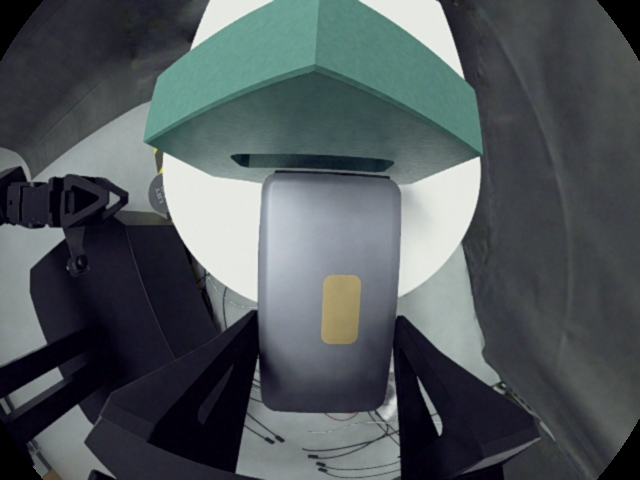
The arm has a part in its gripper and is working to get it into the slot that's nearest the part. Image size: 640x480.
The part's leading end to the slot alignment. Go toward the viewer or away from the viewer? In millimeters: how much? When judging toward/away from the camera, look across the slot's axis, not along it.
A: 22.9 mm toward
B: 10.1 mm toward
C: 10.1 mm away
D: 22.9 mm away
B
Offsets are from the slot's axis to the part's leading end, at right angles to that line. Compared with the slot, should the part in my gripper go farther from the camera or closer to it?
It should go closer to the camera.
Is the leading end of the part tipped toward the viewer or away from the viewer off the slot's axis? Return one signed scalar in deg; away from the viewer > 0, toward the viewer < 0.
4
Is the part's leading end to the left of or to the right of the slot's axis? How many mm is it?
9.1 mm right
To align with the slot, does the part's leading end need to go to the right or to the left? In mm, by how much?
9.1 mm left
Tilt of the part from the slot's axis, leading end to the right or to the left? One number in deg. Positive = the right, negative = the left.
0
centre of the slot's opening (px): [312, 162]
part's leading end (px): [332, 175]
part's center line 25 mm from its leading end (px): [330, 229]
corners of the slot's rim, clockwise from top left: [226, 154], [398, 160], [381, 173], [242, 167]
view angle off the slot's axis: 75°
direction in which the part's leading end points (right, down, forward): [0.04, -1.00, 0.01]
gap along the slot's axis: 3.5 mm
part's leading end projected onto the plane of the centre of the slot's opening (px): [332, 168]
